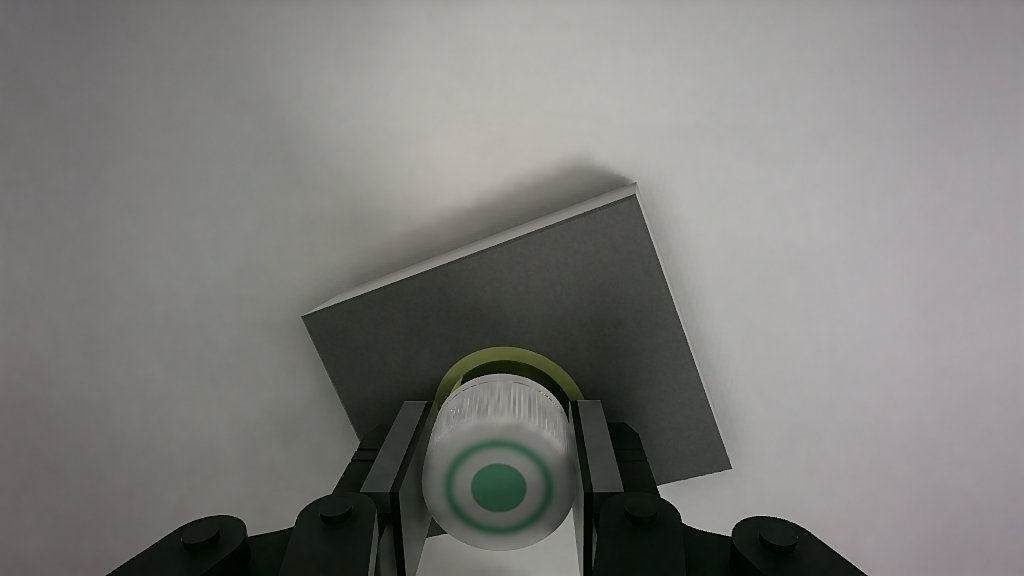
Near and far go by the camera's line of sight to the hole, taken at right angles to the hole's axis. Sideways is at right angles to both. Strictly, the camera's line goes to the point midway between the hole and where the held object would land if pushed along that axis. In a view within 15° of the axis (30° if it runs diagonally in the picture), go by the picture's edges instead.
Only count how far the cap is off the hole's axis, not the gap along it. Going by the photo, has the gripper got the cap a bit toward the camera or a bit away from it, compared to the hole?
A bit toward the camera, 3.6 mm.
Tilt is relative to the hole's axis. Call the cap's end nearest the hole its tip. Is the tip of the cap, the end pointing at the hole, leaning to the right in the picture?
No
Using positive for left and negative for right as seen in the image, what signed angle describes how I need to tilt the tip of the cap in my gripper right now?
-10°
